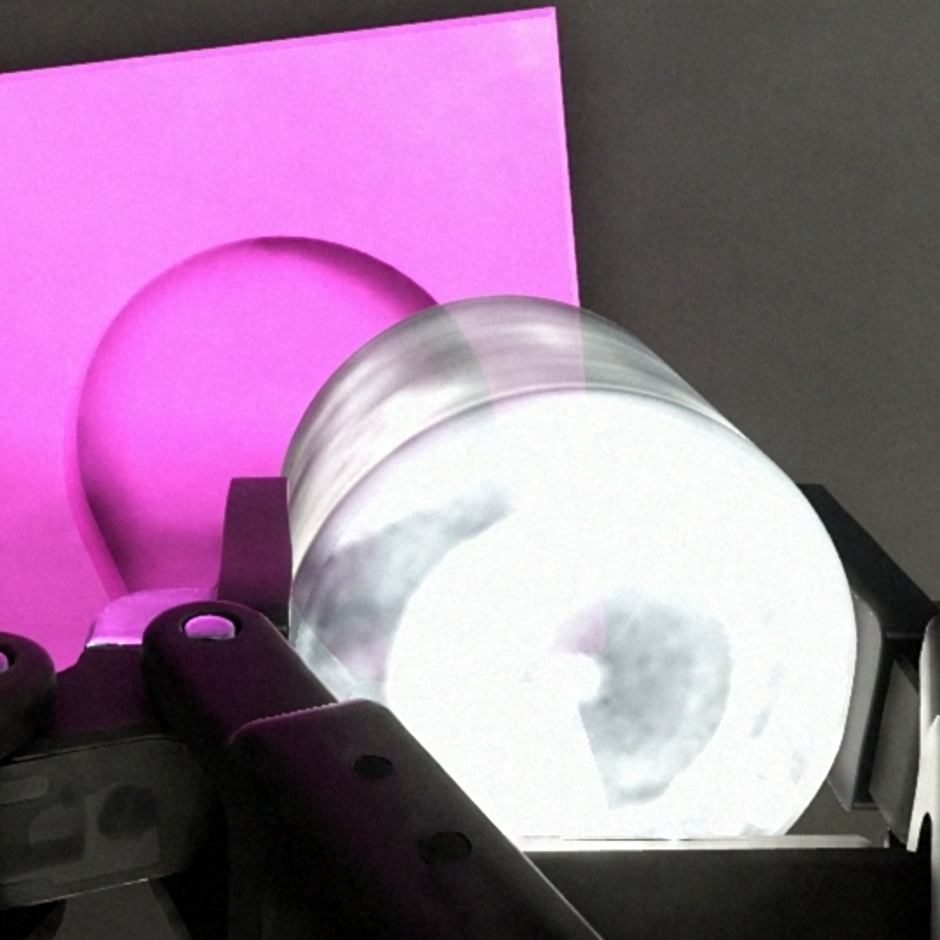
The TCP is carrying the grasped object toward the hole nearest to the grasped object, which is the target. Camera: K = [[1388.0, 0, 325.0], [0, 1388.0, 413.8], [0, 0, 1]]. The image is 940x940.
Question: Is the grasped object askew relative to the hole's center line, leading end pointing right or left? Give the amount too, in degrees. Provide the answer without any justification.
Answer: left, 1°
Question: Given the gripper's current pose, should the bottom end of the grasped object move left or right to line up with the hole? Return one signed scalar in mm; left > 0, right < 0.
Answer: 29
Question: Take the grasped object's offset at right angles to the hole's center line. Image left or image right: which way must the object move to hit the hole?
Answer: Image left
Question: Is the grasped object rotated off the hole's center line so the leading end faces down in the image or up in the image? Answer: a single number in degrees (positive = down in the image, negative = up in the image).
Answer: -4
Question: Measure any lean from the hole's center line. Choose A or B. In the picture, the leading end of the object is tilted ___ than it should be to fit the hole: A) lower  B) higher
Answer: B
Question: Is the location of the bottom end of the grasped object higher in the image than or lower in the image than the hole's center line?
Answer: lower
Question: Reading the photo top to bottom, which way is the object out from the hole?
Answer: Toward the bottom
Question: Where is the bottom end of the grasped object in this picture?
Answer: [484, 526]
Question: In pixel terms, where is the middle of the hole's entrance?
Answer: [270, 469]
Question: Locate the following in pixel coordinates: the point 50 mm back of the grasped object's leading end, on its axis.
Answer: [554, 698]
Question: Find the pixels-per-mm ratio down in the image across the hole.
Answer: 6.9
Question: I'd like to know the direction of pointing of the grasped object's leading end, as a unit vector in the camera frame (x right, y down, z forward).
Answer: [-0.03, -0.26, 0.96]
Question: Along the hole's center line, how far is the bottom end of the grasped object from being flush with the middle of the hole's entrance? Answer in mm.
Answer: Hard to tell from nearly end-on: about 0 to 20 mm. A look from the side would settle it.
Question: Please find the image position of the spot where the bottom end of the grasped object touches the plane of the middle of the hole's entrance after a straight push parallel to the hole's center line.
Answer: [474, 502]
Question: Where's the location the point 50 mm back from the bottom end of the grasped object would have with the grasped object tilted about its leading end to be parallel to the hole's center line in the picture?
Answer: [546, 669]
